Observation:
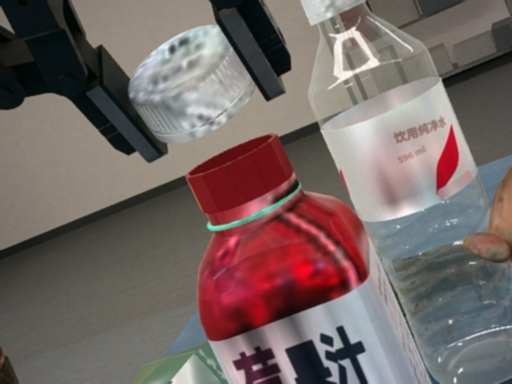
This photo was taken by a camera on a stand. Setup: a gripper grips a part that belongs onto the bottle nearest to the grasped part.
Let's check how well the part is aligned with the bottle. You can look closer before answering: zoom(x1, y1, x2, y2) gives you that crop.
zoom(80, 0, 330, 250)
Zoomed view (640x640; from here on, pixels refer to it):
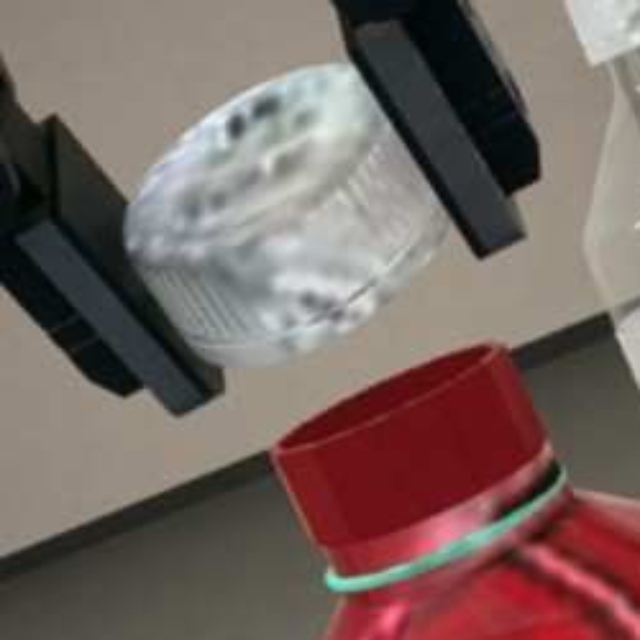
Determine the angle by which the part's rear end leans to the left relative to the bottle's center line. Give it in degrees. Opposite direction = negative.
8
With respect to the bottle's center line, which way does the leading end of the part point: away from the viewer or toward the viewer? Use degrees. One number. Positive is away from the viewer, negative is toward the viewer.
25
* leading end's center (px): [316, 258]
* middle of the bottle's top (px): [385, 397]
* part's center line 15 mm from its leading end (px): [257, 169]
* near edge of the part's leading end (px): [358, 324]
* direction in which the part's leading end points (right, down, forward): [0.46, 0.67, 0.59]
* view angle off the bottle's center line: 82°
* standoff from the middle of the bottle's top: 20.2 mm
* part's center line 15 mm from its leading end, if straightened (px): [266, 151]
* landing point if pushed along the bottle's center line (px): [382, 397]
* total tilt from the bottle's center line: 26°
